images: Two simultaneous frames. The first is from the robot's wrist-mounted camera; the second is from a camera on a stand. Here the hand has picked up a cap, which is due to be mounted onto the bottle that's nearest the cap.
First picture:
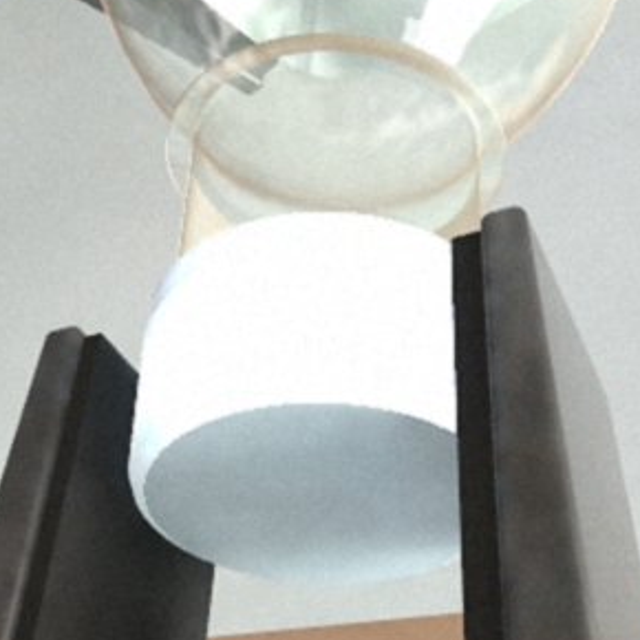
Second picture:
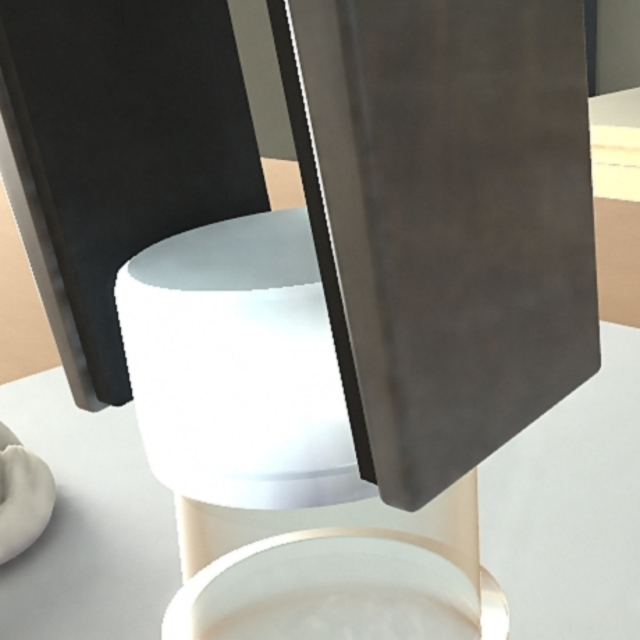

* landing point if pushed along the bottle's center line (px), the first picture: (328, 303)
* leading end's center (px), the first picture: (327, 330)
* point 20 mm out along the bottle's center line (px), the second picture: (311, 278)
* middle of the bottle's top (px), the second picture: (323, 456)
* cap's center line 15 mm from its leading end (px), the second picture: (303, 292)
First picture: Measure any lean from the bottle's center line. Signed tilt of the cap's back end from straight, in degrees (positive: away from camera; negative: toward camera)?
-3°
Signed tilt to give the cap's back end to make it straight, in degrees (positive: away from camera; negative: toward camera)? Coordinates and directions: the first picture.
+3°
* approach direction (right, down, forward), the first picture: [0.06, -0.80, 0.60]
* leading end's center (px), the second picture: (321, 426)
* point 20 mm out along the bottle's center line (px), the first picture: (317, 471)
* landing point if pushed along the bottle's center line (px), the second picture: (323, 455)
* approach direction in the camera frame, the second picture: [0.06, 0.95, 0.32]
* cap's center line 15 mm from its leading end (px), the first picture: (324, 453)
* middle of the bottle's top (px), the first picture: (327, 303)
